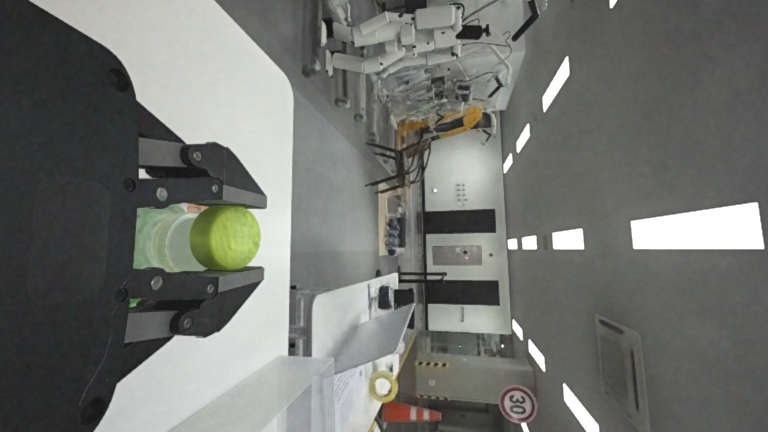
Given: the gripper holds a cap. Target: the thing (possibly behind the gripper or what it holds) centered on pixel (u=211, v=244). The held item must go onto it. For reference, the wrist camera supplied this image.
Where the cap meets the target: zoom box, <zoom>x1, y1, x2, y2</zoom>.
<zoom>120, 190, 260, 330</zoom>
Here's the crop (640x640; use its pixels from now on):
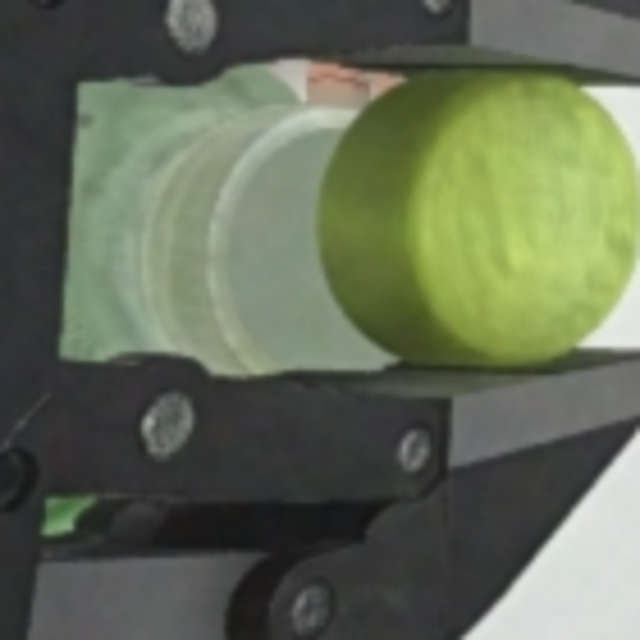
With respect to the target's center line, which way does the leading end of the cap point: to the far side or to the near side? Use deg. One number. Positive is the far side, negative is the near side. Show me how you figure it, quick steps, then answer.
Leading end at [458, 217]
10 mm back along its center line: [529, 216]
If it were straight, that would be at [542, 215]
The difference has a component of 11.8 px to the near side
At about 6.74 px/mm, that's 11.8 / 6.74 = 1.8 mm
Its tail end leans asin(1.8 / 10) = 10° that way, so its leading end points to the far side
Answer: 10
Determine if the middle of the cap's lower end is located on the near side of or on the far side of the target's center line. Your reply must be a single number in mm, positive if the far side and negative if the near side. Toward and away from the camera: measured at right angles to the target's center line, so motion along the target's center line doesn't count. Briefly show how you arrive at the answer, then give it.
Leading end at [458, 217], target at [419, 250]
Gap along the axis ≈ 2.8 mm
Pushed straight on, it lands at [435, 217]
Its miss has a component of 15.3 px to the far side
Scale that way ≈ 7.35 px/mm
Offset = 15.3 / 7.35 = 2.1 mm
Answer: 2.1
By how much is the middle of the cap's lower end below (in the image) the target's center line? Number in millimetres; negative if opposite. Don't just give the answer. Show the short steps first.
Leading end at [458, 217], target at [419, 250]
Gap along the axis ≈ 2.8 mm
Pushed straight on, it lands at [435, 217]
Its miss has a component of 32.8 px toward the top of the picture
Scale that way ≈ 9.7 px/mm
Offset = 32.8 / 9.7 = 3.4 mm
Answer: -3.4
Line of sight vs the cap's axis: 39°
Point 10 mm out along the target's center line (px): [504, 249]
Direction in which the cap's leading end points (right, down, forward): [-0.92, 0.03, 0.38]
